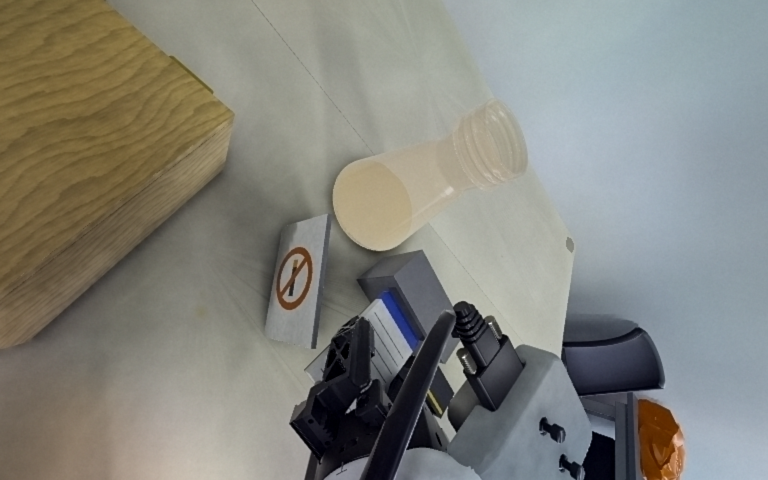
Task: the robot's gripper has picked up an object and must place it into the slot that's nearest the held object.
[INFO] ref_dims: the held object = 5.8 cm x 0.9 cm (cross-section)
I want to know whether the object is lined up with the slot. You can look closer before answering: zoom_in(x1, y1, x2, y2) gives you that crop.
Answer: zoom_in(330, 270, 450, 390)
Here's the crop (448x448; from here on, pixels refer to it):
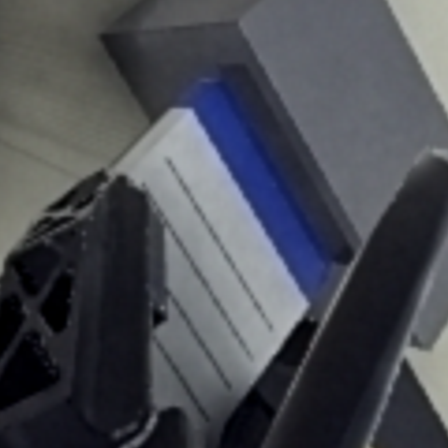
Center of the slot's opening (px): (290, 167)
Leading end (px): (270, 170)
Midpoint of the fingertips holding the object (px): (173, 290)
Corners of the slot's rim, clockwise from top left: (216, 65), (245, 64), (363, 269), (331, 262)
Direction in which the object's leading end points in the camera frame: [0.62, -0.49, 0.61]
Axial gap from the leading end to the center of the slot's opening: 2.9 mm
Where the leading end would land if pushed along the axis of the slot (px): (277, 162)
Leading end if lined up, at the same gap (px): (283, 175)
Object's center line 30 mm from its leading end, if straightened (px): (190, 259)

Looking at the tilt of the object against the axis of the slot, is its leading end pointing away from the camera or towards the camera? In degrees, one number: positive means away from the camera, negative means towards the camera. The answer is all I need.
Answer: 0.6

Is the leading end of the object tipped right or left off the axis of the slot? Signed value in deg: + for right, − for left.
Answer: -1.7

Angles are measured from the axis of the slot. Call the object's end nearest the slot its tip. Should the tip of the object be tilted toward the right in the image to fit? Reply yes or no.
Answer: yes

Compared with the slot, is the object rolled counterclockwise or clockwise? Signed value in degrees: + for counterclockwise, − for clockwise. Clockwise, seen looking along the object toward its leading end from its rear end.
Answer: -1.5

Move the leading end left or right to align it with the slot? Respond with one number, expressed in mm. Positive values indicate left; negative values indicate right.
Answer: -3.0

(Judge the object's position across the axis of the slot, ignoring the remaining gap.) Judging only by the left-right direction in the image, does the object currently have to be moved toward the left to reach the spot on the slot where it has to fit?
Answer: No

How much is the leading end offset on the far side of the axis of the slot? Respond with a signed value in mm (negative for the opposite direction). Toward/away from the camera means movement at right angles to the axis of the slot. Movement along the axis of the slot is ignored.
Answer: 2.5
